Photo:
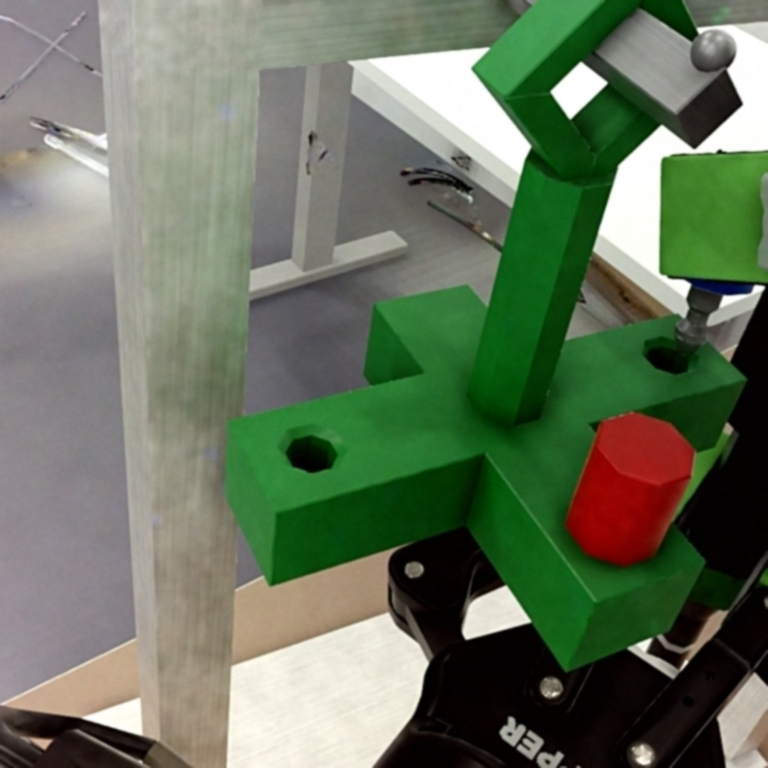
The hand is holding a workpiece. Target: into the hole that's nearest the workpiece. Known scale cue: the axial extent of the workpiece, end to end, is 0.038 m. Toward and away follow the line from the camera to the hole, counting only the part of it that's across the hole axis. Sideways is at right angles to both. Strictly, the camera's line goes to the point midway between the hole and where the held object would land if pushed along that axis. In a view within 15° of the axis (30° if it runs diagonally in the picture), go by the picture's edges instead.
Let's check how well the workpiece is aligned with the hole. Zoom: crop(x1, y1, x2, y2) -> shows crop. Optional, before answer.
crop(608, 240, 768, 400)
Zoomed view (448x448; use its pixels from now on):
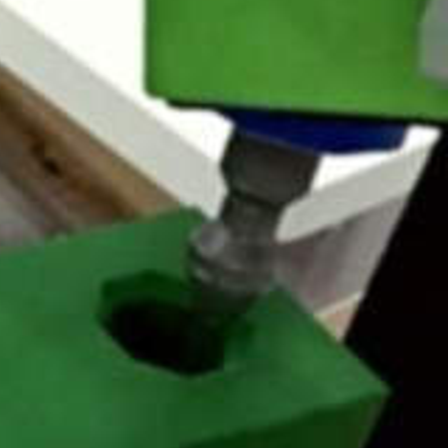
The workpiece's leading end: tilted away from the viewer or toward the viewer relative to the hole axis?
Toward
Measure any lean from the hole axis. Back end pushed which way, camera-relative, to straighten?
Toward the camera.
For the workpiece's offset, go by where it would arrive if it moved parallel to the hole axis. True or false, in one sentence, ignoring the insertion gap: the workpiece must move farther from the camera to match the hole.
True, it must move farther from the camera.
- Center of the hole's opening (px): [174, 323]
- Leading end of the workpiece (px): [213, 315]
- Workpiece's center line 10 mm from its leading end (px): [256, 197]
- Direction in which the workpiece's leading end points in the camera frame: [-0.19, 0.86, 0.47]
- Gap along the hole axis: 3 mm
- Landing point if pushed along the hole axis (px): [202, 341]
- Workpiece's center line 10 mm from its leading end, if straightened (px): [256, 211]
